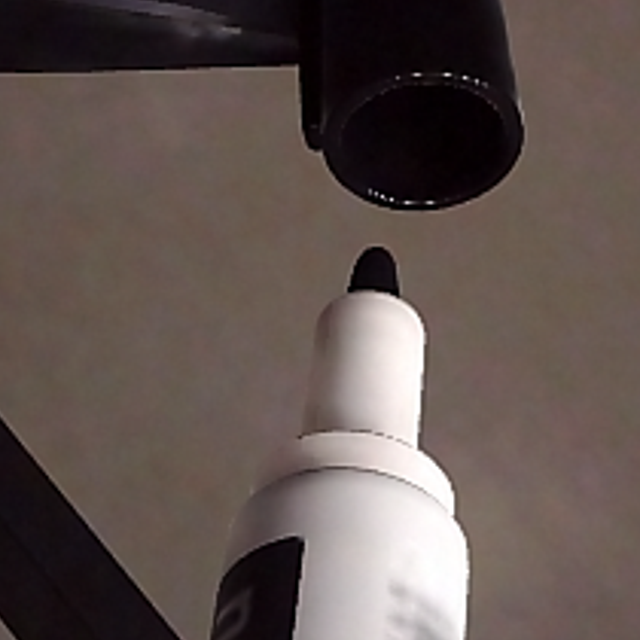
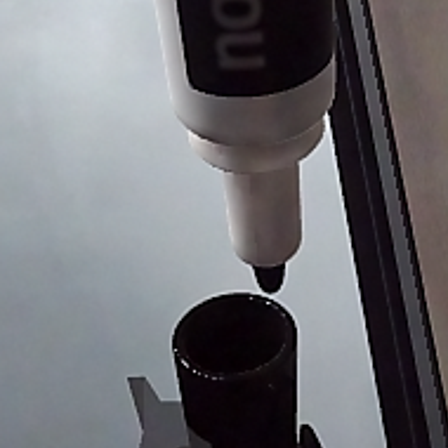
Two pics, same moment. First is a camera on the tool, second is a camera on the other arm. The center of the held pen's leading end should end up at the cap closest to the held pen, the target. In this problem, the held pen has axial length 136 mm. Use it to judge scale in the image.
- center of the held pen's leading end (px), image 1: (377, 251)
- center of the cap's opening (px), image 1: (423, 145)
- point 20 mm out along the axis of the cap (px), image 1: (443, 369)
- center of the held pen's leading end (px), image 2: (271, 290)
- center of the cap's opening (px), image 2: (234, 333)
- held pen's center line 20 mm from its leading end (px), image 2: (258, 150)
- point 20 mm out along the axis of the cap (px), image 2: (223, 186)
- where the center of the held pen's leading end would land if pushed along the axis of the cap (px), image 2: (273, 339)
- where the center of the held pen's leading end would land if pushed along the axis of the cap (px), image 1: (372, 175)
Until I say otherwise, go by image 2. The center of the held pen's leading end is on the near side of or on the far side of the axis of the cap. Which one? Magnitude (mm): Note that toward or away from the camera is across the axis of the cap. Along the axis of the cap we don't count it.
1.6 mm to the near side
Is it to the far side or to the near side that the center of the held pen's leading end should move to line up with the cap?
far side
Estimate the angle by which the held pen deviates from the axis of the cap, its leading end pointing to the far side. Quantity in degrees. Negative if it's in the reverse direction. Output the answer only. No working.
9.3
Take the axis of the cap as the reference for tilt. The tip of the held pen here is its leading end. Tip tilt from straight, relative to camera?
9.3° away from the camera.
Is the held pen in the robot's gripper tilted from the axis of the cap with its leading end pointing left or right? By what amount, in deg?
1.9° right
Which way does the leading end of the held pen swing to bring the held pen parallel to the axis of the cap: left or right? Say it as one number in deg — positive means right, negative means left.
-1.9
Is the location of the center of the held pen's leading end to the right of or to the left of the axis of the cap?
right
